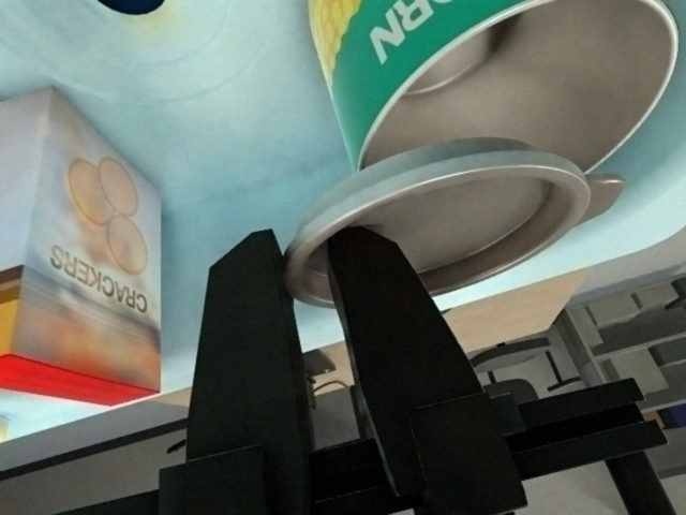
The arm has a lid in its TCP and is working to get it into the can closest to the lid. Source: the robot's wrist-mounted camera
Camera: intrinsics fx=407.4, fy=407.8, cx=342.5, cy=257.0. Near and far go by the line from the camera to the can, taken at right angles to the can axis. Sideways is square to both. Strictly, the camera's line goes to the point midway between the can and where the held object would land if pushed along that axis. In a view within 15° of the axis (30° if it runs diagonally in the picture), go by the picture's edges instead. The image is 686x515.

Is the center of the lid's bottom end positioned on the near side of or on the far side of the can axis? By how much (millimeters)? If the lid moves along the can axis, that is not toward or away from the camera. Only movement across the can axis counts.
Far side, 4.7 mm
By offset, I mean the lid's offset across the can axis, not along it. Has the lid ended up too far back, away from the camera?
Yes
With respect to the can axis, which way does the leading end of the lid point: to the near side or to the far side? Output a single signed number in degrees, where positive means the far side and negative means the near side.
-3.7
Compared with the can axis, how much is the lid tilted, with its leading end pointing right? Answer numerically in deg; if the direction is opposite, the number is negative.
2.7
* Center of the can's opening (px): (505, 147)
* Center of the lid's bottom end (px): (419, 222)
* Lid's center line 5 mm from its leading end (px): (425, 242)
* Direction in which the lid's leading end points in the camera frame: [-0.20, -0.90, 0.39]
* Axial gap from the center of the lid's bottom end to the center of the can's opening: 4.8 mm
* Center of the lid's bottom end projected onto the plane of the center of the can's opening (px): (412, 205)
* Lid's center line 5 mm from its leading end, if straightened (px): (426, 241)
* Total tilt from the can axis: 4.6°
